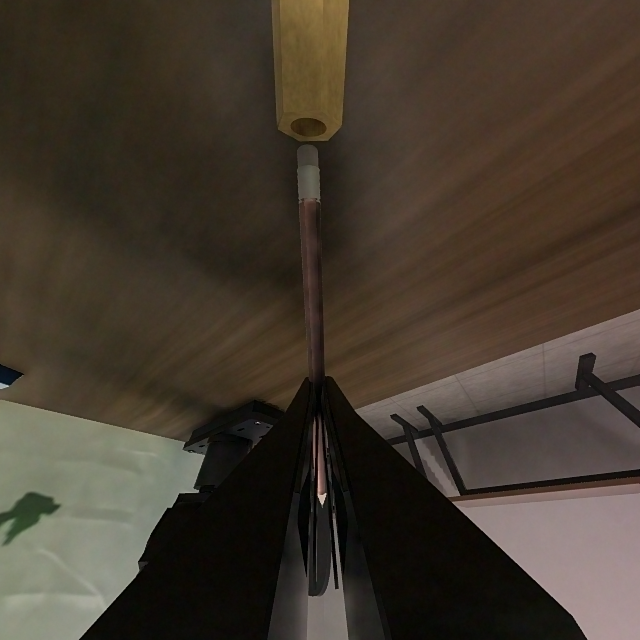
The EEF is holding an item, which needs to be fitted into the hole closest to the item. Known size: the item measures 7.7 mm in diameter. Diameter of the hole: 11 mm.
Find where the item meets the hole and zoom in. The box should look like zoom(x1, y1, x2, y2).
zoom(230, 80, 410, 260)
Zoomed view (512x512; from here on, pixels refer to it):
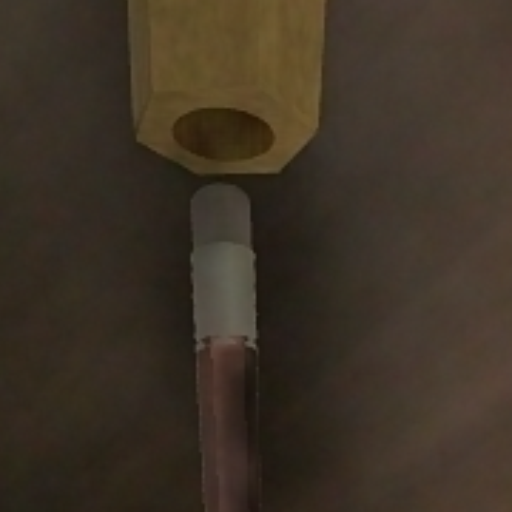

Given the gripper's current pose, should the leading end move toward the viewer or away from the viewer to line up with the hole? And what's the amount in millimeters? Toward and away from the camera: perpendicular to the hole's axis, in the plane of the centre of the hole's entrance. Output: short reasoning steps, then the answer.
Leading end at (220, 195), hole at (223, 136)
Gap along the axis ≈ 4.0 mm
Pushed straight in, it lands at (220, 150)
Its miss has a component of 13.9 px away from the viewer
Scale that way ≈ 4.59 px/mm
Offset = 13.9 / 4.59 = 3.0 mm
=> toward, 3.0 mm

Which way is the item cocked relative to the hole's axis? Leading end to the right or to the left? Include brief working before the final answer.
Leading end at (220, 195)
30 mm back along its center line: (231, 472)
If it were straight, that would be at (219, 472)
The difference has a component of 12.4 px to the right
At about 7.4 px/mm, that's 12.4 / 7.4 = 1.7 mm
Its rear end leans asin(1.7 / 30) = 3° that way, so its leading end points to the left
=> left

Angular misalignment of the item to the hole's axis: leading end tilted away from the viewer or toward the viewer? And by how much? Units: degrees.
away, 5 deg
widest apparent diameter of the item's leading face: 59 px
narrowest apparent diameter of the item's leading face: 32 px
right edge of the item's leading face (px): (249, 195)
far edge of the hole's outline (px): (223, 161)
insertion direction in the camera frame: [0.03, -0.92, -0.40]
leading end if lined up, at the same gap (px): (223, 184)
